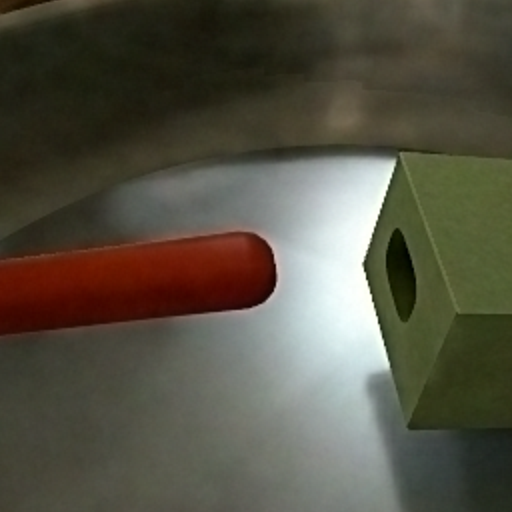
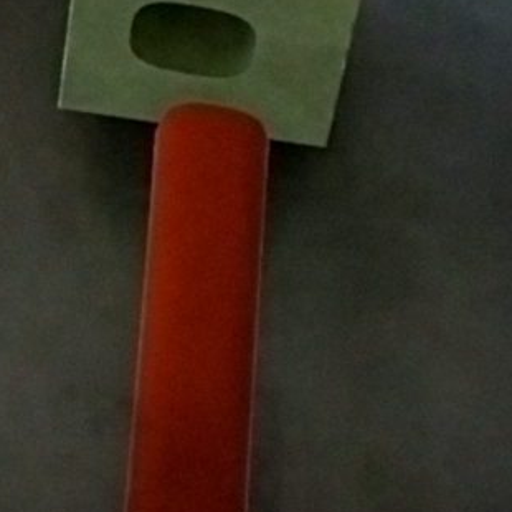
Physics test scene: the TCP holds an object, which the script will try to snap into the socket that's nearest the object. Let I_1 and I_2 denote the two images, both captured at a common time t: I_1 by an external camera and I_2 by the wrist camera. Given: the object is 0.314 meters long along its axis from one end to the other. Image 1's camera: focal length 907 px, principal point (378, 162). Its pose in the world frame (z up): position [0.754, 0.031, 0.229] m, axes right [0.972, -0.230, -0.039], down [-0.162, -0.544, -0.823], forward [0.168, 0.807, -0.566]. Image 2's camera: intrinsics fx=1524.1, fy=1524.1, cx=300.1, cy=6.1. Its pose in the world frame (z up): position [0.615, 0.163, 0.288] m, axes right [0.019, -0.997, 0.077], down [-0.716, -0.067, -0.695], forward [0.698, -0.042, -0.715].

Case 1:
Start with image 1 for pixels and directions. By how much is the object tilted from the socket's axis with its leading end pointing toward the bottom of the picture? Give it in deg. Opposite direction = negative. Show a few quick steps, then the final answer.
Leading end at (274, 265)
30 mm back along its center line: (113, 284)
If it were straight, that would be at (112, 260)
The difference has a component of 24.0 px toward the bottom of the picture
At about 5.49 px/mm, that's 24.0 / 5.49 = 4.4 mm
Its back end leans asin(4.4 / 30) = 8° that way, so its leading end points toward the top of the picture
Answer: -8
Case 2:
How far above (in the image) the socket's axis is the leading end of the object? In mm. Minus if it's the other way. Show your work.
Leading end at (274, 265), socket at (400, 274)
Gap along the axis ≈ 28.3 mm
Pushed straight in, it lands at (412, 269)
Its miss has a component of 5.6 px toward the top of the picture
Scale that way ≈ 4.89 px/mm
Offset = 5.6 / 4.89 = 1.1 mm
Answer: 1.1
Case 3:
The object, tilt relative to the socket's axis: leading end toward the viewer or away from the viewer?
toward
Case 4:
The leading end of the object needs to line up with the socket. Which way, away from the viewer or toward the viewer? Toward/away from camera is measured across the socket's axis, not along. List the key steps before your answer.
Image 1: leading end at (274, 265), socket at (400, 274)
Image 2: leading end at (214, 113), socket at (192, 40)
Let g be the gap along the axis, d the offset away from image 1's camera, and s the offset downward in image 1
s ≈ -1.1 mm
In image 1 it looks 24.3 mm out along the axis: 0.94 g + 0.34 d = 24.3
In image 2 it looks 4.3 mm across the axis (right is positive): -0.74 d + 0.67 s = 4.3
Solving: g = 28.3 mm, d = -6.8 mm
Answer: away
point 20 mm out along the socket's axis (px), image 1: (307, 272)
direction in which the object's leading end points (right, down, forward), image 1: [0.97, -0.09, 0.22]
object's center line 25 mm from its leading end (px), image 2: (204, 243)
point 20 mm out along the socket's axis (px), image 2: (185, 108)
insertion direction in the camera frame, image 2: [0.00, -0.50, 0.86]
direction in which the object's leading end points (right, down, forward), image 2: [0.01, -0.66, 0.76]
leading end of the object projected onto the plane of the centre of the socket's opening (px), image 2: (222, 15)
